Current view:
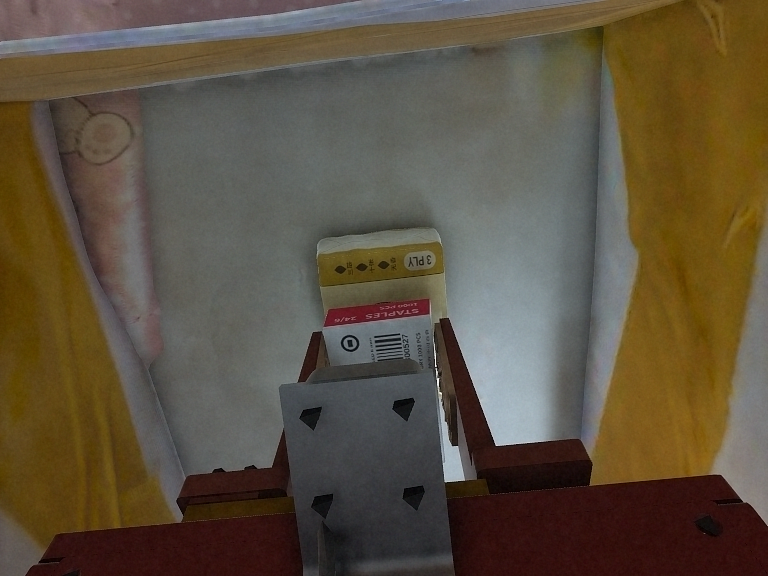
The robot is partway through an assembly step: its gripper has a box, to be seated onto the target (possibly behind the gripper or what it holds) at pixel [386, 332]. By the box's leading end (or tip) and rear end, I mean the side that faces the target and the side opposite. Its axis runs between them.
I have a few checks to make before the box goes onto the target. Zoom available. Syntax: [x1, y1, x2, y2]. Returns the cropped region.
[150, 170, 540, 560]
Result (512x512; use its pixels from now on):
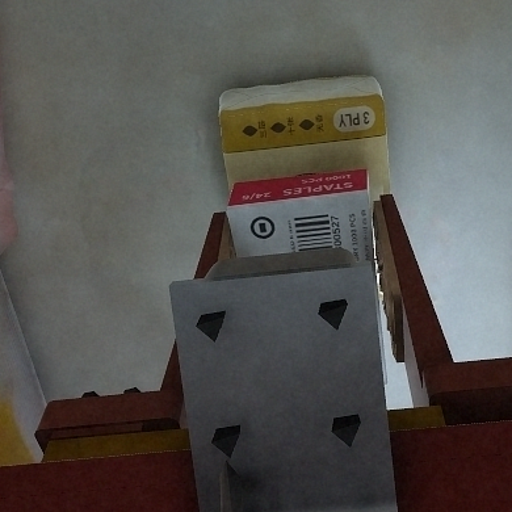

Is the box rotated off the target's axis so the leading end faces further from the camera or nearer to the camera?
Nearer

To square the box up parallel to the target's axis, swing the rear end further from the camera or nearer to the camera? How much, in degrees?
Nearer, 3 degrees

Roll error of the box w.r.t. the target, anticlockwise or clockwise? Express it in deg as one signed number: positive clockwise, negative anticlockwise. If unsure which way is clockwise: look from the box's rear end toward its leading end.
0

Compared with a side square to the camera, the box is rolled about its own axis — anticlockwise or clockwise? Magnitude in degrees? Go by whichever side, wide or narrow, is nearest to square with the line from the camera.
Anticlockwise, 5 degrees

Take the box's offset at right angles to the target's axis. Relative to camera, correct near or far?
Near

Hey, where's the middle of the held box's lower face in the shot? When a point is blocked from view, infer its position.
[313, 272]

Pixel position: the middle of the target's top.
[311, 212]

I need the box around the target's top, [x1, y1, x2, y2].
[222, 104, 392, 303]

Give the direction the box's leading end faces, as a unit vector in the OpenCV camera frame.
[-0.01, -0.44, 0.90]

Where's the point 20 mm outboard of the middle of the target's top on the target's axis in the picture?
[312, 244]

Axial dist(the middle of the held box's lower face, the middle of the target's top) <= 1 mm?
No

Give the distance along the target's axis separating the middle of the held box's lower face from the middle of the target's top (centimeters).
1.9 cm

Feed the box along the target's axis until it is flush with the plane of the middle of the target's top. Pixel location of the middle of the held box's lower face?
[311, 240]
